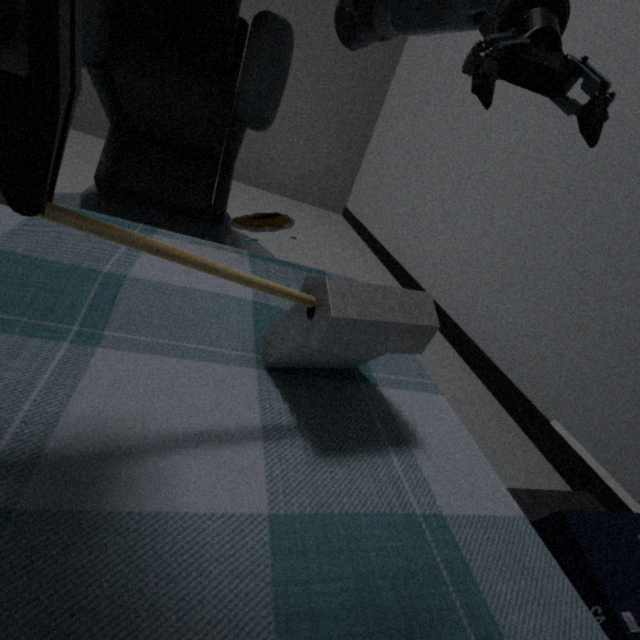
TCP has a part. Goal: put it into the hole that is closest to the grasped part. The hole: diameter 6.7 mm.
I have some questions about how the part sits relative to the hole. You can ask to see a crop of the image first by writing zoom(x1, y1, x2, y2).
zoom(250, 260, 350, 360)
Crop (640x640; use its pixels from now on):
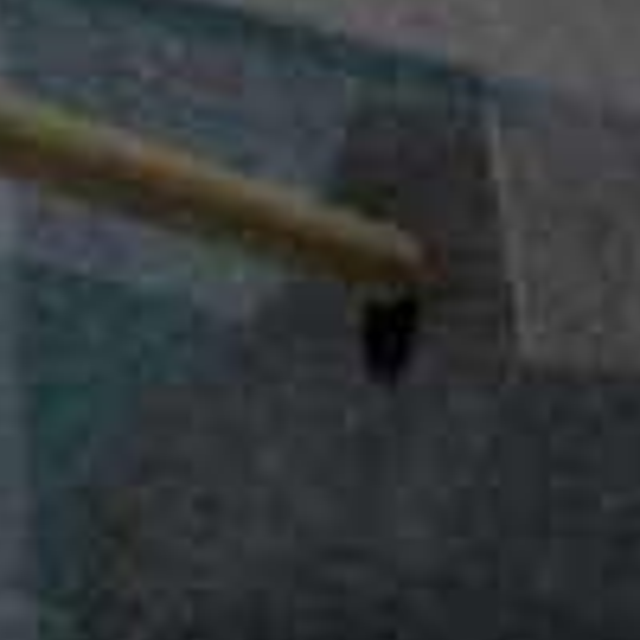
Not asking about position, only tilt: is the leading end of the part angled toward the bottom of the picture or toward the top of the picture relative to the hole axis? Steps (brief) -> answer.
Leading end at (402, 272)
20 mm back along its center line: (137, 180)
If it were straight, that would be at (120, 240)
The difference has a component of 61.0 px toward the top of the picture
At about 16.23 px/mm, that's 61.0 / 16.23 = 3.8 mm
Its rear end leans asin(3.8 / 20) = 11° that way, so its leading end points toward the bottom of the picture
So: down
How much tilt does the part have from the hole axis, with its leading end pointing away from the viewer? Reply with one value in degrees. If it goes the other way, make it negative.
2
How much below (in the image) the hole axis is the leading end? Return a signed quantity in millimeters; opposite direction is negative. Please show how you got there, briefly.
Leading end at (402, 272), hole at (388, 327)
Gap along the axis ≈ 0.4 mm
Pushed straight in, it lands at (408, 273)
Its miss has a component of 56.0 px toward the top of the picture
Scale that way ≈ 15.03 px/mm
Offset = 56.0 / 15.03 = 3.7 mm
So: -3.7
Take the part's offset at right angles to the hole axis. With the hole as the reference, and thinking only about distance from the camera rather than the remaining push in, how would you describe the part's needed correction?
Further from the camera
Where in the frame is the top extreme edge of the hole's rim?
(393, 276)
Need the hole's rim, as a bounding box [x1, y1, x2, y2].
[364, 277, 414, 377]
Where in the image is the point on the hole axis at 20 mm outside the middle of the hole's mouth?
(109, 299)
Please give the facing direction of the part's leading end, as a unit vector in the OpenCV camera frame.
[0.81, 0.26, 0.53]
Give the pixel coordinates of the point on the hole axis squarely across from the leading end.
(382, 326)
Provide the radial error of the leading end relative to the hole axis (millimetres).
4.2 mm
